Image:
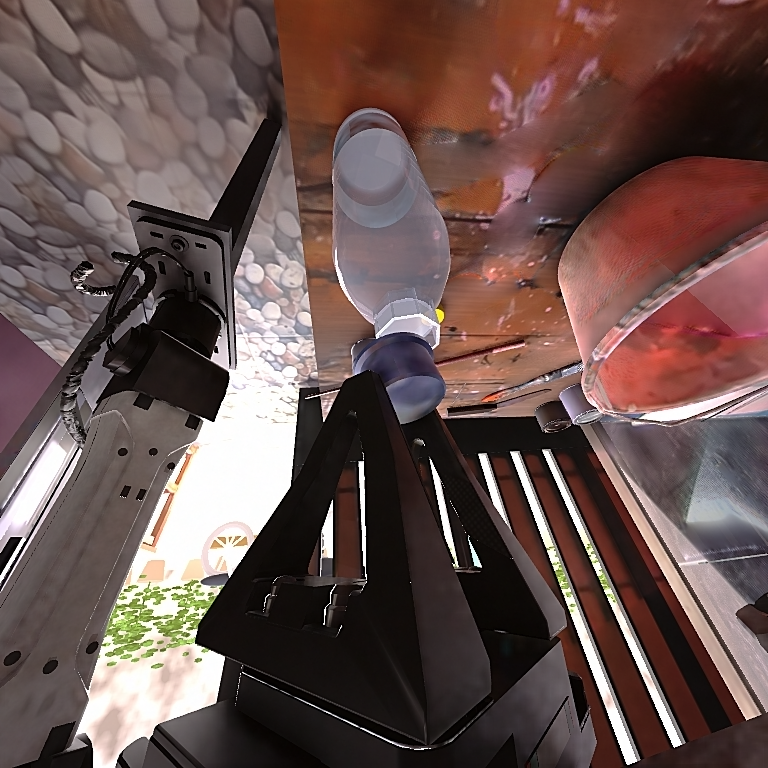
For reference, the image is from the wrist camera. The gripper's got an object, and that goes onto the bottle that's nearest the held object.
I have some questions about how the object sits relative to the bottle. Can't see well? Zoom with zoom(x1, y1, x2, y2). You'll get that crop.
zoom(330, 290, 510, 470)
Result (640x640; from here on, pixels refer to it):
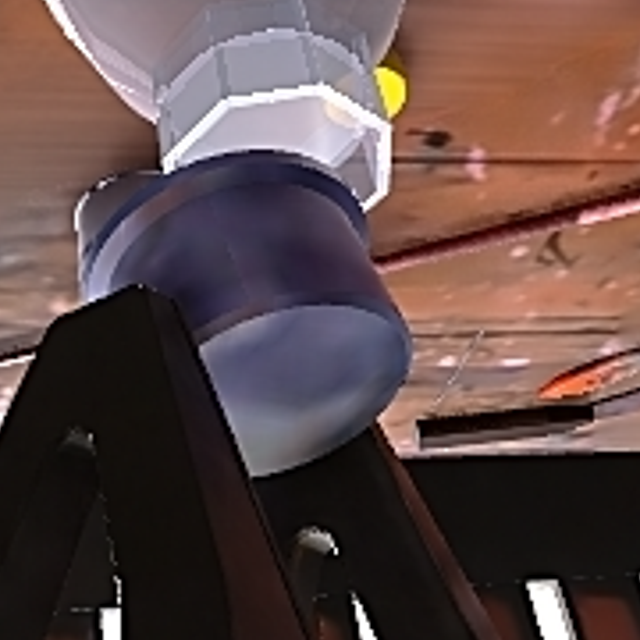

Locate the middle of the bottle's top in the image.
[278, 177]

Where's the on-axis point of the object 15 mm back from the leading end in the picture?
[264, 362]

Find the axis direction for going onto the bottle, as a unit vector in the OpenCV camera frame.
[-0.10, -0.80, 0.60]

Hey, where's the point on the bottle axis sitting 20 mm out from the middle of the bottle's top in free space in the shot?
[306, 314]

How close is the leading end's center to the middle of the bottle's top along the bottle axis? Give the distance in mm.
7.1 mm

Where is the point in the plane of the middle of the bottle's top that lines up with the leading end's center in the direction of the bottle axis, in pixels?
[219, 218]

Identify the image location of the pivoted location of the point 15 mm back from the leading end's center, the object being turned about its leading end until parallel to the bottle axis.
[242, 370]

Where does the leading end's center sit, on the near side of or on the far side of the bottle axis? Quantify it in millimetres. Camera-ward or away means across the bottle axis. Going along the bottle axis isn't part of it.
Far side, 4.9 mm

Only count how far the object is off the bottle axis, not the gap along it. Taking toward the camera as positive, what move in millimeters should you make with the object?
4.9 mm

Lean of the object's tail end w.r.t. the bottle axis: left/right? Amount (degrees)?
Right, 9 degrees

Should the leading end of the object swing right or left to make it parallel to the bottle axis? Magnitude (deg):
Right, 9 degrees

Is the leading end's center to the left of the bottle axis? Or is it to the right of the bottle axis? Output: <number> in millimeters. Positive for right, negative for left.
-7.6

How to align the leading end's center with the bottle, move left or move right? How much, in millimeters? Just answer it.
Right, 7.6 mm
